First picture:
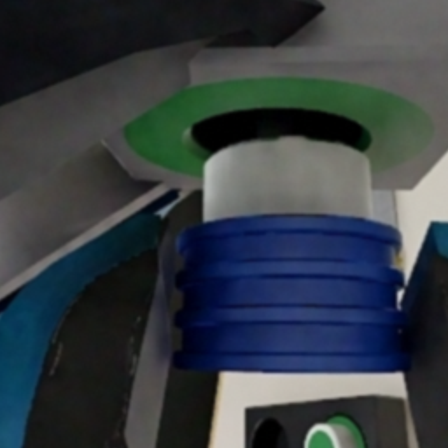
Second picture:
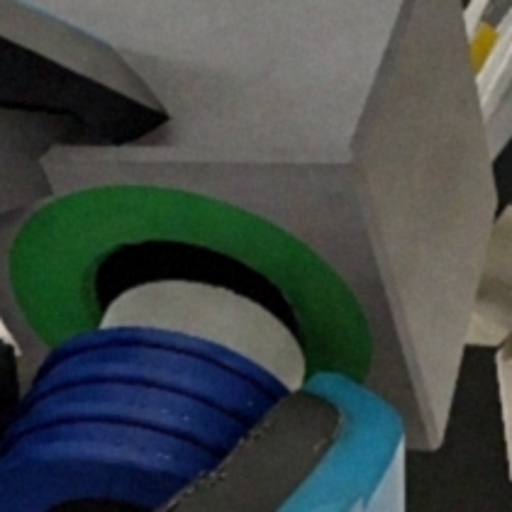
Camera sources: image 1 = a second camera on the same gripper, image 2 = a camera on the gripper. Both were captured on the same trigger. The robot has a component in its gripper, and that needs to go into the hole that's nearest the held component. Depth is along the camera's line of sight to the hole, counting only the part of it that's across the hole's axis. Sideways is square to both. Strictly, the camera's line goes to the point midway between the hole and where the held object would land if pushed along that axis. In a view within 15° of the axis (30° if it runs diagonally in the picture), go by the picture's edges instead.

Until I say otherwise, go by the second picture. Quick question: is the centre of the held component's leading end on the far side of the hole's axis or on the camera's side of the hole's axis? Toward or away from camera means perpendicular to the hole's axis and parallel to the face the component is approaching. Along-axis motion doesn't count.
far side
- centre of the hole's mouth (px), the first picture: (274, 143)
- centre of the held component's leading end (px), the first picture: (285, 164)
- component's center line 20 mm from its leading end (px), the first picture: (287, 264)
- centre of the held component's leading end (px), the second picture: (207, 346)
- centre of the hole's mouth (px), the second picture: (193, 319)
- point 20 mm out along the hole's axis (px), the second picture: (153, 414)
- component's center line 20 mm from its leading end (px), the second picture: (168, 442)
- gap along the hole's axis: 0.0032 m
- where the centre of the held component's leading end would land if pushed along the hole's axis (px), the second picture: (212, 332)
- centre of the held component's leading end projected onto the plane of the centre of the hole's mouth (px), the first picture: (285, 148)
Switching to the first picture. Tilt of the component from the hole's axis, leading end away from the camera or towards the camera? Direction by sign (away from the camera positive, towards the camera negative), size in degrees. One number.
+1
